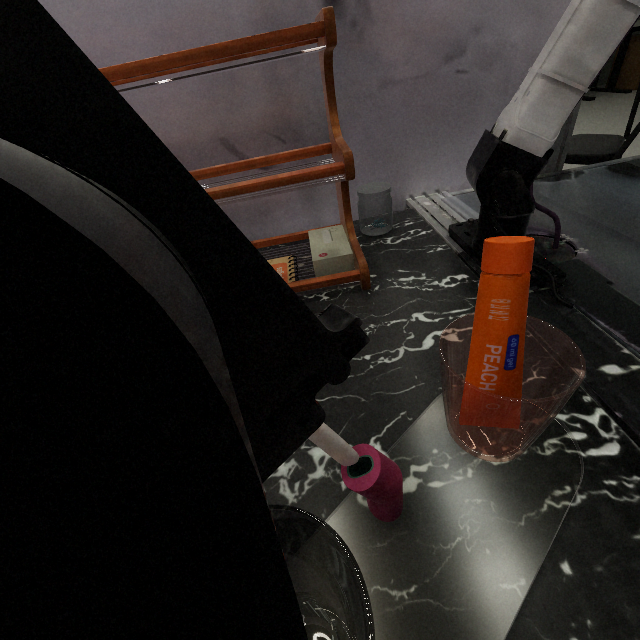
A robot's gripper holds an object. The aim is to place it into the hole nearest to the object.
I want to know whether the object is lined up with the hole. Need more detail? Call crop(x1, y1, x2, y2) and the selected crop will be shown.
crop(300, 420, 400, 520)
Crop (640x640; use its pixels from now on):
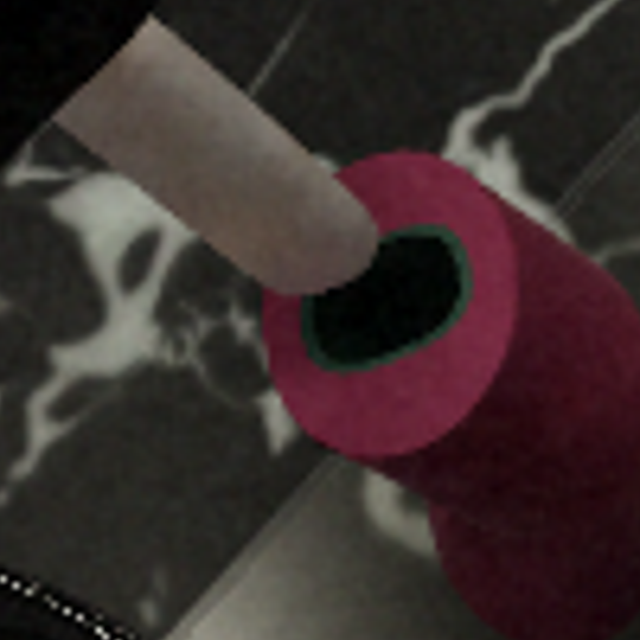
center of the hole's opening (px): [384, 298]
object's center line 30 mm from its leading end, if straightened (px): [171, 167]
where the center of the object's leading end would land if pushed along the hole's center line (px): [355, 279]
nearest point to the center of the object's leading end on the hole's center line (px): [372, 291]
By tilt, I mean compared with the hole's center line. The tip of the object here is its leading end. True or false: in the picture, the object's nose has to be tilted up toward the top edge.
True
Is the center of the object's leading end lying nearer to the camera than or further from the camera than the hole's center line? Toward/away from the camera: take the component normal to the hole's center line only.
further
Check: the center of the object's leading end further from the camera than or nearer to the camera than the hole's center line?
further
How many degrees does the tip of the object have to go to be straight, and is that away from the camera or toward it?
6°, away from the camera
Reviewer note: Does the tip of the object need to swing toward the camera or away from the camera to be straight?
The tip needs to swing 6° away from the camera.
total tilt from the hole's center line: 8°
